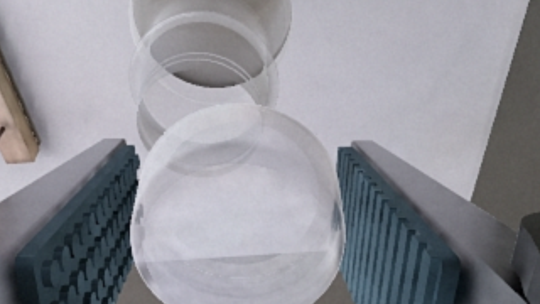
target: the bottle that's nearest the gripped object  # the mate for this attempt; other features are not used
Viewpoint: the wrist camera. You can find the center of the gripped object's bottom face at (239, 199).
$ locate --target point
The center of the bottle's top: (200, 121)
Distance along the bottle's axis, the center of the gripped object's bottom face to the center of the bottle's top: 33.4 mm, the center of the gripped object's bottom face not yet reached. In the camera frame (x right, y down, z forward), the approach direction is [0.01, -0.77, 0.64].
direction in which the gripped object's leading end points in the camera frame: [0.01, -0.59, 0.80]
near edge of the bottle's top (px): (202, 59)
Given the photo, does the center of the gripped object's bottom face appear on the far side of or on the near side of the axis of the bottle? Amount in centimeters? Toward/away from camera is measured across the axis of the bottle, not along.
near side, 0.39 cm
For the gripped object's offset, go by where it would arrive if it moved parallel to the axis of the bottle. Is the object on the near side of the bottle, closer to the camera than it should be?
Yes
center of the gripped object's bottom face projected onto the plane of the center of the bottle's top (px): (241, 112)
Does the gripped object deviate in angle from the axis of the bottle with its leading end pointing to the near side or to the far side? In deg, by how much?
far side, 14 degrees
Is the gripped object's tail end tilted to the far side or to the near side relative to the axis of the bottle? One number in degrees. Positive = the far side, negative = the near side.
-14
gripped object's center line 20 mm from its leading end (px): (237, 251)
